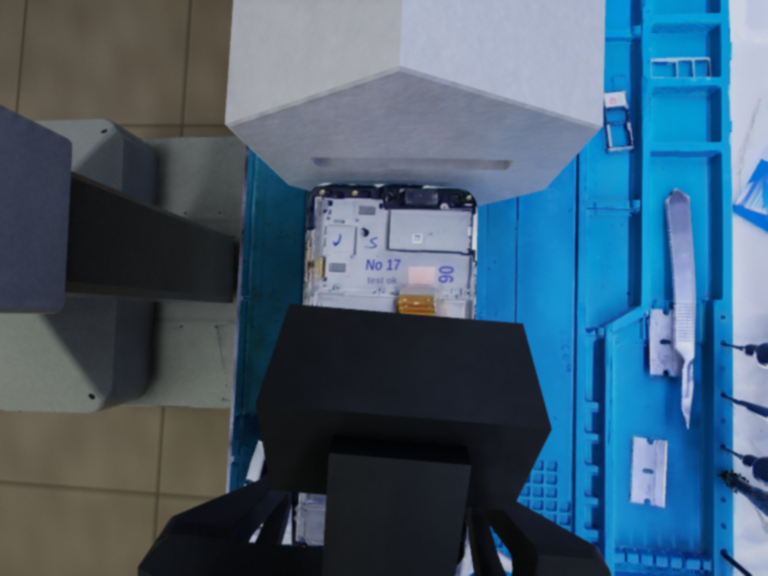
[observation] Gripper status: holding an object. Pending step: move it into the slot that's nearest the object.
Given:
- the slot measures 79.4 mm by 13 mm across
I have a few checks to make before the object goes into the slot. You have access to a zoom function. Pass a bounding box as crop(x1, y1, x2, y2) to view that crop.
crop(210, 30, 580, 400)
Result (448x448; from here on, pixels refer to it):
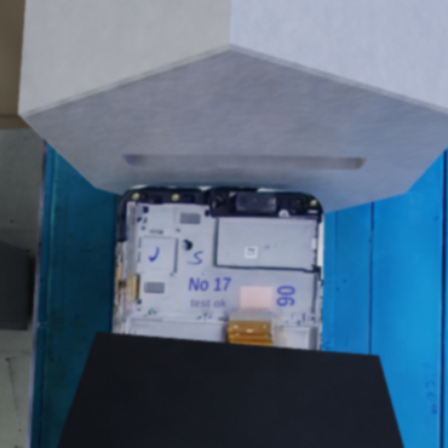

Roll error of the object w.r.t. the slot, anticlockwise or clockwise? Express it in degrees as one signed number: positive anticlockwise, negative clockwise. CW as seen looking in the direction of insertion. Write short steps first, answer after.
Across its leading end, its midline runs from (135, 184) to (308, 191)
Matched to the slot, that would run from (136, 186) to (309, 189)
So it's rolled about 5° clockwise
Answer: -5

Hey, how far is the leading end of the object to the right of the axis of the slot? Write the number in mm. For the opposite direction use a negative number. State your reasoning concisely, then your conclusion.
Leading end at (221, 188), slot at (242, 161)
Gap along the axis ≈ 3.9 mm
Pushed straight in, it lands at (222, 177)
Its miss has a component of 19.5 px to the left
Scale that way ≈ 2.86 px/mm
Offset = 19.5 / 2.86 = 6.8 mm
Answer: -6.8

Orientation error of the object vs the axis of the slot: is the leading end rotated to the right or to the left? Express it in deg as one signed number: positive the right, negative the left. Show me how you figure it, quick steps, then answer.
Leading end at (221, 188)
50 mm back along its center line: (215, 324)
If it were straight, that would be at (215, 324)
The difference has a component of 0.2 px to the right
At about 2.77 px/mm, that's 0.2 / 2.77 = 0.1 mm
Its tail end leans asin(0.1 / 50) = 0° that way
Answer: 0

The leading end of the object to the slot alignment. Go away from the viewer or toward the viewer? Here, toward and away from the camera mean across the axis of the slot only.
Toward

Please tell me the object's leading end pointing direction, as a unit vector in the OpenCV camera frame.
[0.04, -1.00, 0.05]

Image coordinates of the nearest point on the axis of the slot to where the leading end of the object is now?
(241, 173)
